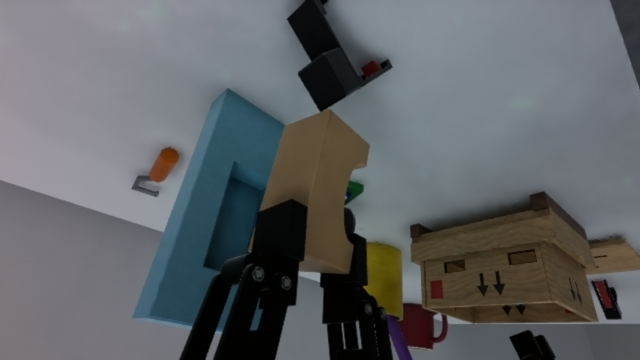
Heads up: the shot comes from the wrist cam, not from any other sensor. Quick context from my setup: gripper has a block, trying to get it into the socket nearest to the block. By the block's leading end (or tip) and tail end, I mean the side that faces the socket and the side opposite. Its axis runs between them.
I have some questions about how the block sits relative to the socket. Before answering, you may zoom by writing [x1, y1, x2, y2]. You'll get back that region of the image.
[160, 80, 440, 360]
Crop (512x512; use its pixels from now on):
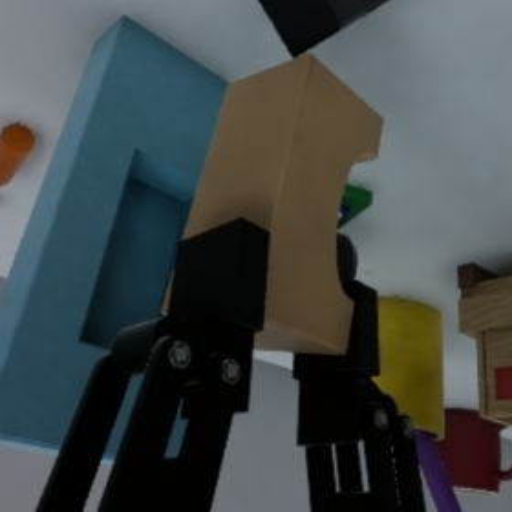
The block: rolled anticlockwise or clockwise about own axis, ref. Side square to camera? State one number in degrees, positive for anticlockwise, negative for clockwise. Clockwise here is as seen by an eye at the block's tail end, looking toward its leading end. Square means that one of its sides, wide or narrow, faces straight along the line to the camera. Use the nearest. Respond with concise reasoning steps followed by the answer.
Across its leading end, its midline runs from (209, 333) to (265, 113)
Square to the camera, that would run from (258, 333) to (220, 97)
So it's rolled about 31° clockwise
=> -31
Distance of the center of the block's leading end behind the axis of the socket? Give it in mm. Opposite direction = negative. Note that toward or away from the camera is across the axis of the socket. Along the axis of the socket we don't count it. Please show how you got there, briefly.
Leading end at (239, 214), socket at (154, 254)
Gap along the axis ≈ 43.0 mm
Pushed straight in, it lands at (148, 252)
Its miss has a component of 4.6 px toward the viewer
Scale that way ≈ 2.93 px/mm
Offset = 4.6 / 2.93 = 1.6 mm
=> -1.6
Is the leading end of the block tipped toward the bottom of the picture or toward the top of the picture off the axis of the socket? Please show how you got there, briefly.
Leading end at (239, 214)
20 mm back along its center line: (299, 204)
If it were straight, that would be at (295, 191)
The difference has a component of 13.7 px toward the bottom of the picture
At about 4.45 px/mm, that's 13.7 / 4.45 = 3.1 mm
Its tail end leans asin(3.1 / 20) = 9° that way, so its leading end points toward the top of the picture
=> Up
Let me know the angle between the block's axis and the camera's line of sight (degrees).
43°
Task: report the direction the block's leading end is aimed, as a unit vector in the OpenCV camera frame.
[-0.73, 0.15, 0.67]
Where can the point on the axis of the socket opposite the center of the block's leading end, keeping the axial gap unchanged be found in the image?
(246, 217)
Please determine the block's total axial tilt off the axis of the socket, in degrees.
9°
